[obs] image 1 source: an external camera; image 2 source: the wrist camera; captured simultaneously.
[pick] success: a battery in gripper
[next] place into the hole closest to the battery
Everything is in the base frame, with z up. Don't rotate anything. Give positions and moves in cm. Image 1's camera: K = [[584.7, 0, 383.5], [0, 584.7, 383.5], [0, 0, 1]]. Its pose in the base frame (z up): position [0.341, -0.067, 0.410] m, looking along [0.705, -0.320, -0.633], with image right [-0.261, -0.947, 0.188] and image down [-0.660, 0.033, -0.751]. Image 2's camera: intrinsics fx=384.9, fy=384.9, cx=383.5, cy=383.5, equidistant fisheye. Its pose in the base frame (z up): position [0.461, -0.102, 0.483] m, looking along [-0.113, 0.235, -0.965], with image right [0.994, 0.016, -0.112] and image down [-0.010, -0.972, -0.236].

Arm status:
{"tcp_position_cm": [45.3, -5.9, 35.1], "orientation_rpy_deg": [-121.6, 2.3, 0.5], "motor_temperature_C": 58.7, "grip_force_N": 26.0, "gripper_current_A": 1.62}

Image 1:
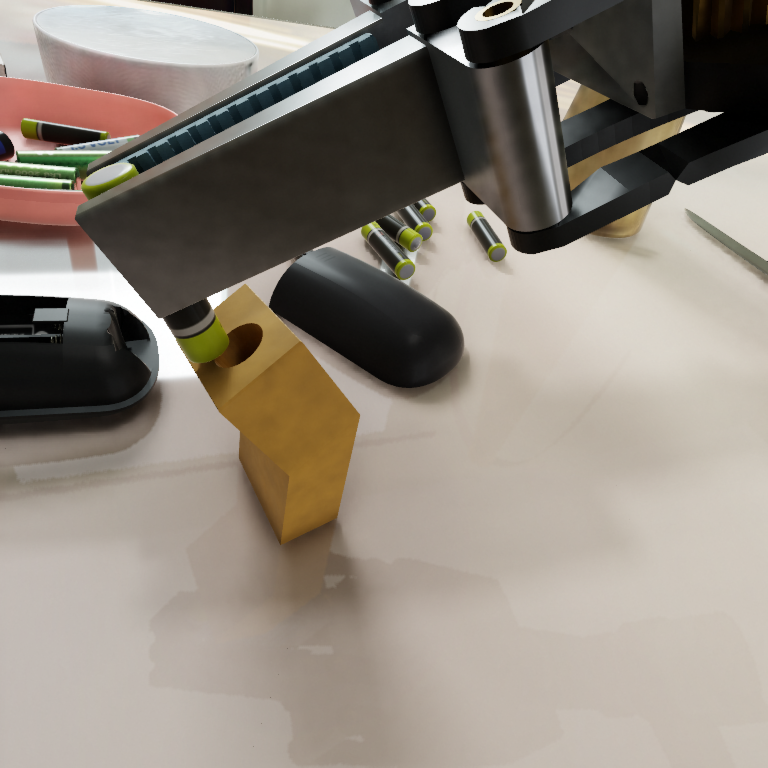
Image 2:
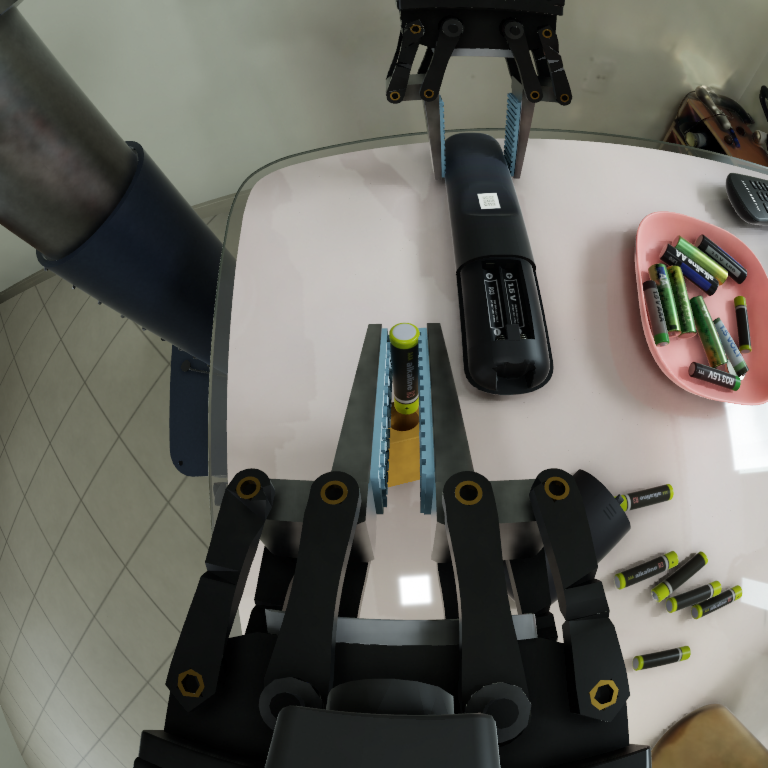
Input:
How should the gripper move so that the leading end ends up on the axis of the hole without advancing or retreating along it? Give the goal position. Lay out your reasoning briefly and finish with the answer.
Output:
Now at [45.3, -5.9, 35.1]
Move by [-0.1, -0.5, 0.4]
x: 45.3 - 0.1 = 45.2
y: -5.9 - 0.5 = -6.4
z: 35.1 + 0.4 = 35.5
=> [45.2, -6.4, 35.5]
